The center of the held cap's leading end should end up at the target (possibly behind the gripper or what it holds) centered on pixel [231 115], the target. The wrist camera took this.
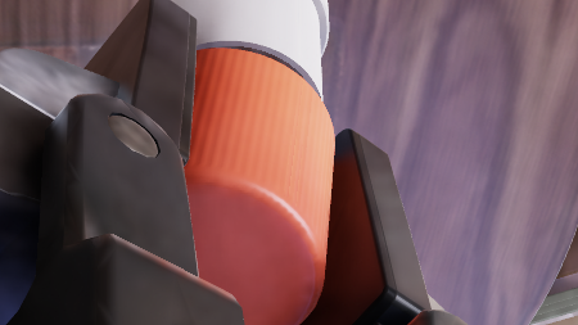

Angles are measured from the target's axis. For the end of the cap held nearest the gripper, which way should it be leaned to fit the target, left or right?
right
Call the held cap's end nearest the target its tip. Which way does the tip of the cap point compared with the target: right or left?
Right
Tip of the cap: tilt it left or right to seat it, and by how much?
Left by 5°
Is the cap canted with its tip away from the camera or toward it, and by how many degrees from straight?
Tip away from the camera, 6°
